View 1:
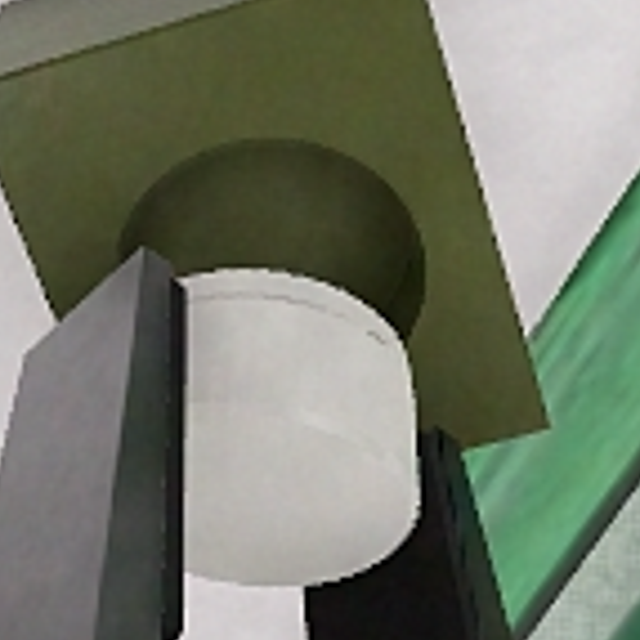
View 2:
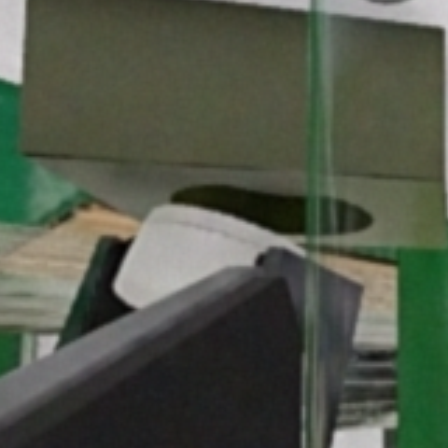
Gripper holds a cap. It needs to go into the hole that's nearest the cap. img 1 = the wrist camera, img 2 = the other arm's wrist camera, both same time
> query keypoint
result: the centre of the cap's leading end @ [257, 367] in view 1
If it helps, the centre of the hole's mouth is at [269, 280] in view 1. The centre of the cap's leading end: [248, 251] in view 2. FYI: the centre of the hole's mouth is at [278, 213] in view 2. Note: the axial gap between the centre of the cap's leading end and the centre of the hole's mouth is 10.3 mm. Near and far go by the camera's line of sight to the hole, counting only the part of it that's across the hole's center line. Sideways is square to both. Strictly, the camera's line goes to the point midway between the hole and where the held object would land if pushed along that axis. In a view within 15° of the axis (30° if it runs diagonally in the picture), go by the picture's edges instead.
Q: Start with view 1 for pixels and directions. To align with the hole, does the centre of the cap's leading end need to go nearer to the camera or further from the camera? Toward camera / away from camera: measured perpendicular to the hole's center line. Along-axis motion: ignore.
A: nearer

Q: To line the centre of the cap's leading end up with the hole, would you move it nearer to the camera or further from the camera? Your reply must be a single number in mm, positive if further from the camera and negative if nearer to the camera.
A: -6.0

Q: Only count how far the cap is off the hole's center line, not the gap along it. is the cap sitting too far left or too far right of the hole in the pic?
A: too far left

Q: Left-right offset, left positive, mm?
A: 2.5 mm

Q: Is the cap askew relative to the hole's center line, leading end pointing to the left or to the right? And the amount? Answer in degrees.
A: right, 6.1 degrees

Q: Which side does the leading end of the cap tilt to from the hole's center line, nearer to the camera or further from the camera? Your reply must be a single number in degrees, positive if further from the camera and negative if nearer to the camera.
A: -18.3

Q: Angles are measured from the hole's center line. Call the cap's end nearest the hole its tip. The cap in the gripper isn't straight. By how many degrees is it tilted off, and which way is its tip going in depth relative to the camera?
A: 18.3°, tip toward the camera
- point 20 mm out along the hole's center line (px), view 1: [278, 374]
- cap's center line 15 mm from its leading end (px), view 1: [251, 478]
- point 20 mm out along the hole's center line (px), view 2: [277, 296]
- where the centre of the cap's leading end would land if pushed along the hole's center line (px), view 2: [249, 207]
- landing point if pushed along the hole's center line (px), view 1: [254, 319]
